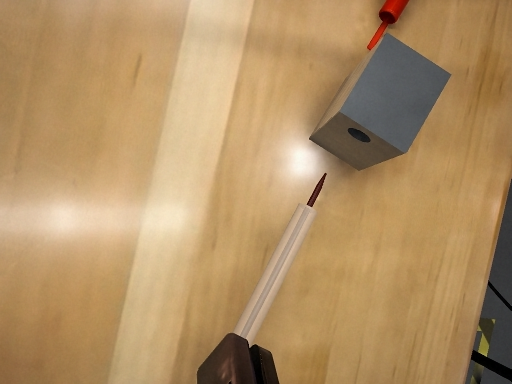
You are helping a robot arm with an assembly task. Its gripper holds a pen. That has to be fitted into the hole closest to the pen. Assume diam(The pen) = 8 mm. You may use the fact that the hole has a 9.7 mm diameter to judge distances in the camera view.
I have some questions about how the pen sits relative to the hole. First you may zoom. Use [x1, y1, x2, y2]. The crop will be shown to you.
[270, 100, 400, 230]
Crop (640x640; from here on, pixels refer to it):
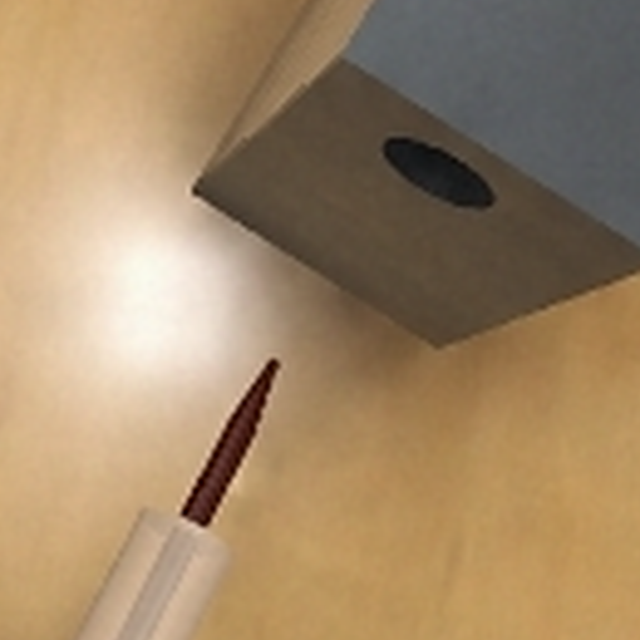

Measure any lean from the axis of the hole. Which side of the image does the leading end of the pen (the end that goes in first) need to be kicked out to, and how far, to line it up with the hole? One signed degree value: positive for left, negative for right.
-3.6°

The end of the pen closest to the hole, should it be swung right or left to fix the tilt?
It should be swung right.

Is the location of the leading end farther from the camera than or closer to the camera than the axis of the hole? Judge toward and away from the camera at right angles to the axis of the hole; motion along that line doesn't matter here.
Farther

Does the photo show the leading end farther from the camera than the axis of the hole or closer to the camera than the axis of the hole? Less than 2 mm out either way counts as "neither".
Farther

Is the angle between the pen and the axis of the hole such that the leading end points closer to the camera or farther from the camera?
Farther

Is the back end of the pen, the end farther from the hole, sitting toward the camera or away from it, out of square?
Toward the camera

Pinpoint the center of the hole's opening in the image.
(437, 173)

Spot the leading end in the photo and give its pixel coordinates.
(274, 361)

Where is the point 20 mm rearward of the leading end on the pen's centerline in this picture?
(163, 579)

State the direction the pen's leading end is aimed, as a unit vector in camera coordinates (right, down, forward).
[0.47, -0.85, 0.24]

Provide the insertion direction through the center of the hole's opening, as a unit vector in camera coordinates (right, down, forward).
[0.52, -0.85, 0.12]

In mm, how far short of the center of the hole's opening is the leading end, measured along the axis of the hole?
17.9 mm

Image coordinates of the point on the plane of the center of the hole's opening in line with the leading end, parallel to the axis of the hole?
(386, 173)
